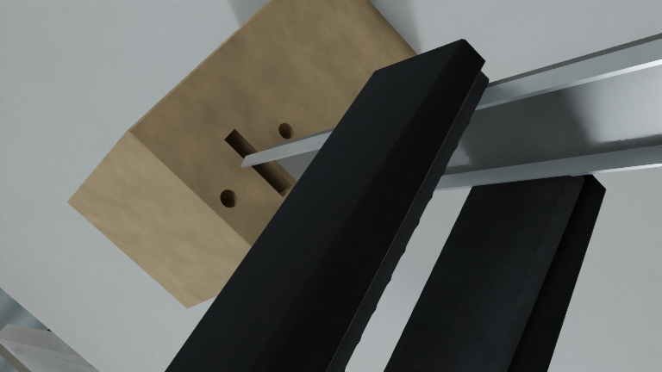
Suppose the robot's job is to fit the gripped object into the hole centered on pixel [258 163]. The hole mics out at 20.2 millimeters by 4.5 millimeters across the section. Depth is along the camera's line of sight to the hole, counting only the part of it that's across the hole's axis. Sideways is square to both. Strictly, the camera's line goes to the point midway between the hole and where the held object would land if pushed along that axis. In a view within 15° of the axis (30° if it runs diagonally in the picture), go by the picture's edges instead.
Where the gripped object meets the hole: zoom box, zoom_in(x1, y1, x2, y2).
zoom_in(170, 70, 390, 290)
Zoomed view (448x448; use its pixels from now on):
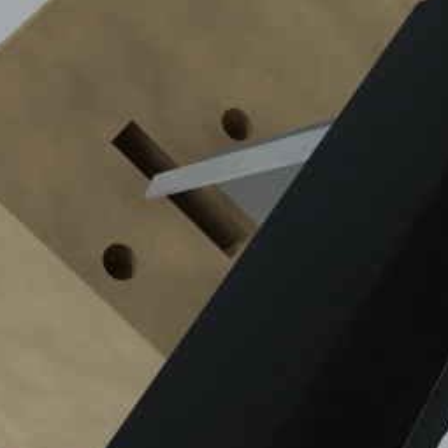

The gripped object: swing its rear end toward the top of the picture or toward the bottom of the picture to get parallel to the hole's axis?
Up

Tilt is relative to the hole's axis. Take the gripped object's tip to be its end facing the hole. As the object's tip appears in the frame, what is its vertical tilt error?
Tip tilted up

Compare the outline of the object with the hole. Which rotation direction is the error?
Counterclockwise

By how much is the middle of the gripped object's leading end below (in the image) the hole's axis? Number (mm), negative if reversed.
5.9

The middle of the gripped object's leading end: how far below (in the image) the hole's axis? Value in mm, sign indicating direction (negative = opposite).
5.9

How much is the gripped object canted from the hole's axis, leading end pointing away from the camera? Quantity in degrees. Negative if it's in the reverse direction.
10

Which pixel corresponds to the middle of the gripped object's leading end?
[218, 224]

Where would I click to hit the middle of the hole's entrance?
[181, 189]

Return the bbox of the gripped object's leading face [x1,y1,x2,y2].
[144, 178, 286, 275]

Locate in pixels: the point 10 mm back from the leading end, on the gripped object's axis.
[260, 216]

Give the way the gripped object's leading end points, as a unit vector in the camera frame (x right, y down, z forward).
[-0.54, 0.08, 0.84]

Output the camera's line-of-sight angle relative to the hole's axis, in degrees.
35°

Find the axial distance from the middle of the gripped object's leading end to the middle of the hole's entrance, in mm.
5.3 mm

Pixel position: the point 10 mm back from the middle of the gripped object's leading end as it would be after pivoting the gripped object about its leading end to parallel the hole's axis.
[262, 195]

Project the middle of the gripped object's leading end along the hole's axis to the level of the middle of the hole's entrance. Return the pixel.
[196, 238]
